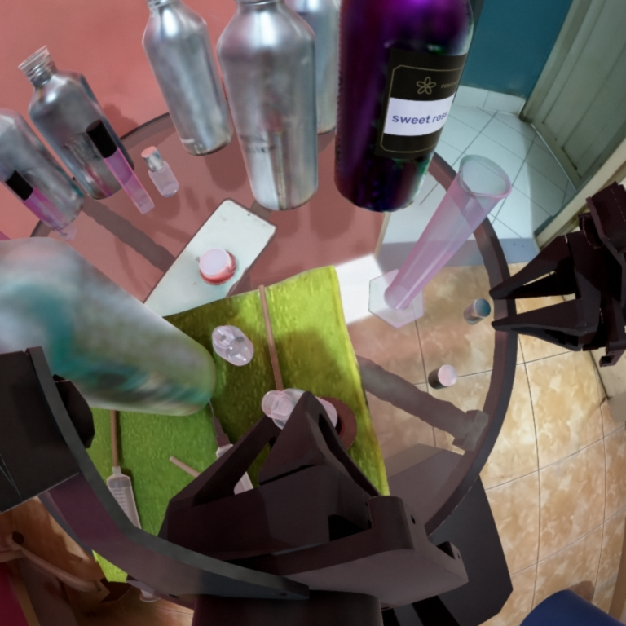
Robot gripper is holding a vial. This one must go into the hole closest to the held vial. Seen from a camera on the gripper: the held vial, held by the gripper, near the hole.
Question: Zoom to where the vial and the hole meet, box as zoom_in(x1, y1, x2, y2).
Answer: zoom_in(280, 350, 420, 490)
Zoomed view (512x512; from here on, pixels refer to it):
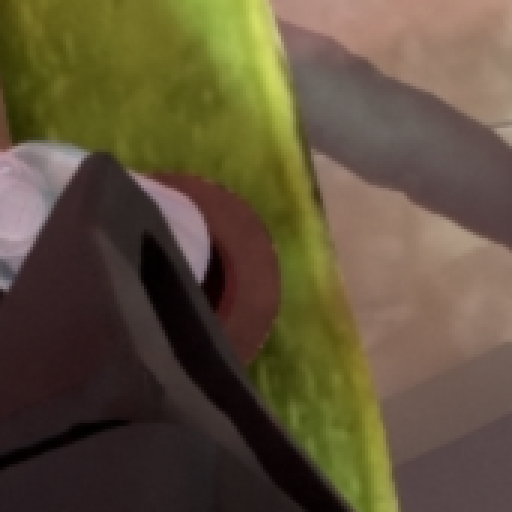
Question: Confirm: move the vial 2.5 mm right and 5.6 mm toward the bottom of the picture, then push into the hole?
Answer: No. Tilt the vial's tail end 27° right and 9° toward the bottom of the picture, pivoting on its leading end. Then make that move, and guide it straight in.
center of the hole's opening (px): (165, 285)
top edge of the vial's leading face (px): (155, 189)
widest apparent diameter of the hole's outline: 142 px
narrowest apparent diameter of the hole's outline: 137 px
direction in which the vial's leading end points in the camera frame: [0.48, 0.43, 0.76]
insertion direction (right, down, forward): [0.02, 0.33, 0.94]
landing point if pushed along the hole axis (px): (150, 254)
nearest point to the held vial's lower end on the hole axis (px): (165, 287)
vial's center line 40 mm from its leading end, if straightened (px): (153, 258)
